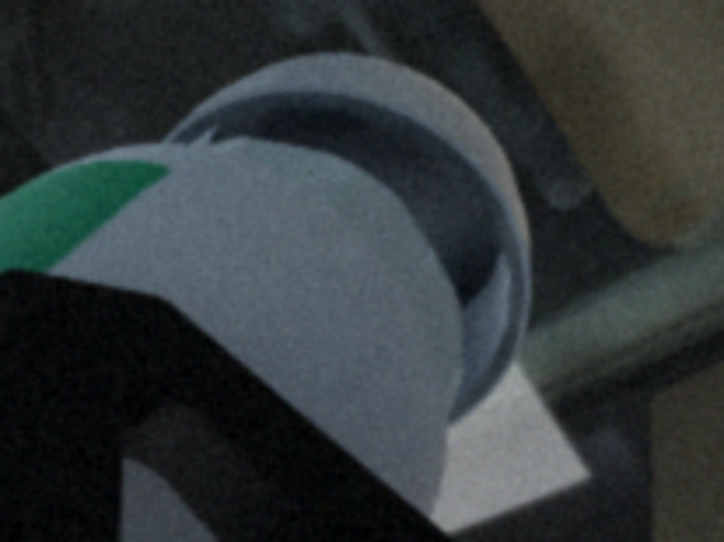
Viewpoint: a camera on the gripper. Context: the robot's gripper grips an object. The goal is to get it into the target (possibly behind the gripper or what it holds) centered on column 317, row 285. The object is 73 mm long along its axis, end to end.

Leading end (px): [275, 327]
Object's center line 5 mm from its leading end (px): [257, 342]
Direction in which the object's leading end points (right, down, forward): [0.46, -0.23, 0.86]
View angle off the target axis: 32°
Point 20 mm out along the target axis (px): [279, 371]
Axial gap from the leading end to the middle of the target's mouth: 13.0 mm
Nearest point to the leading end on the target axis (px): [294, 339]
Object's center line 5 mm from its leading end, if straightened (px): [264, 349]
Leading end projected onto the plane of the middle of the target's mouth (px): [300, 274]
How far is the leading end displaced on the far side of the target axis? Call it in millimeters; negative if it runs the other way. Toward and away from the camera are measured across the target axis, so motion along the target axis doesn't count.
-0.4
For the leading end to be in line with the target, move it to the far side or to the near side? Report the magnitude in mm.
0.4 mm to the far side
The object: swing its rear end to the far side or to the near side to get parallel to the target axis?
Far side
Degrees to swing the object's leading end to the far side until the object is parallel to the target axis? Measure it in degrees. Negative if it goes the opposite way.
-4
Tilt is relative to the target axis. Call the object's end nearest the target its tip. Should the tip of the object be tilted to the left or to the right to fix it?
The tip should be tilted to the left.
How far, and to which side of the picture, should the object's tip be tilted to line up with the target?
12° to the left
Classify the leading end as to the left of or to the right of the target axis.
Left
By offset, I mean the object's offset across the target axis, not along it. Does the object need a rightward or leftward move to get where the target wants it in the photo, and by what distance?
Rightward, 2.6 mm
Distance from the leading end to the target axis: 2.6 mm
